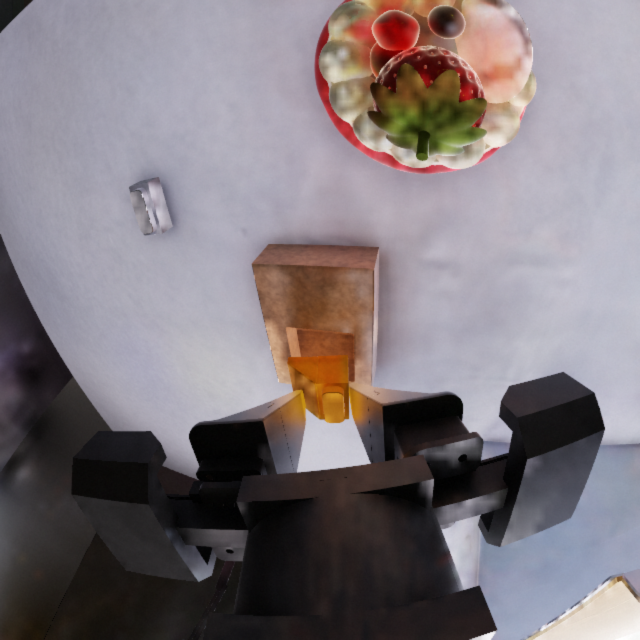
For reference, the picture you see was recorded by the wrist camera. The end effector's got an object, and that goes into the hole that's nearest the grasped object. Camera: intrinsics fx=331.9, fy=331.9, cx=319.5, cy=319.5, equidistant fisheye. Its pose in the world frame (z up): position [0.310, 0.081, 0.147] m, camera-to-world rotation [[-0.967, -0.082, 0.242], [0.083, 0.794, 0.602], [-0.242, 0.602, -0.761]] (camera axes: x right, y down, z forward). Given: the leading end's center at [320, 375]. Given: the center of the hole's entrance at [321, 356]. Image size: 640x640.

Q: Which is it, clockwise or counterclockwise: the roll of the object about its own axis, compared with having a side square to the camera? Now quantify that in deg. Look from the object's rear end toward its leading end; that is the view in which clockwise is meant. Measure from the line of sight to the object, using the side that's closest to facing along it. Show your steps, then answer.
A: Across its leading end, its midline runs from [291, 376] to [348, 375]
Square to the camera, that would run from [291, 374] to [348, 377]
So it's rolled about 6° counterclockwise
Final answer: 6° counterclockwise
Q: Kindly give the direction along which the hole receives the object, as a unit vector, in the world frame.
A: [0.00, 0.00, -1.00]
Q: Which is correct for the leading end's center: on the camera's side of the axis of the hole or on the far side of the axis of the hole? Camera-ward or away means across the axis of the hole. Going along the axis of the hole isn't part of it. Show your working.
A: Leading end at [320, 375], hole at [321, 356]
Gap along the axis ≈ 3.8 mm
Pushed straight in, it lands at [321, 371]
Its miss has a component of 14.3 px away from the camera
Scale that way ≈ 1.22 px/mm
Offset = 14.3 / 1.22 = 11.7 mm
Final answer: Far side
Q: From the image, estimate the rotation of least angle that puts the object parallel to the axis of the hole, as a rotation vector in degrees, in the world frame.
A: [1, 12, 0]
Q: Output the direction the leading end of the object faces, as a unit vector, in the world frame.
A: [0.20, -0.02, -0.98]
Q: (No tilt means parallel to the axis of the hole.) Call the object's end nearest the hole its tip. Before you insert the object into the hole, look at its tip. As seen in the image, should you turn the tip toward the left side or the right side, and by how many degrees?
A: The right side, 11 degrees
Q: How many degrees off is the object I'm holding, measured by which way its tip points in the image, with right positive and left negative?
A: -11°
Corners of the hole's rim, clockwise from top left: [285, 326], [353, 333], [354, 382], [294, 374]
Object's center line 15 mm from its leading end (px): [318, 396]
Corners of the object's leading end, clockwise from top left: [287, 356], [348, 354], [348, 393], [295, 394]
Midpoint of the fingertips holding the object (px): [329, 392]
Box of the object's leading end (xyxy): [287, 354, 348, 394]
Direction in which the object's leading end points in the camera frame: [0.04, -0.62, 0.78]
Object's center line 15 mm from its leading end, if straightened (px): [313, 396]
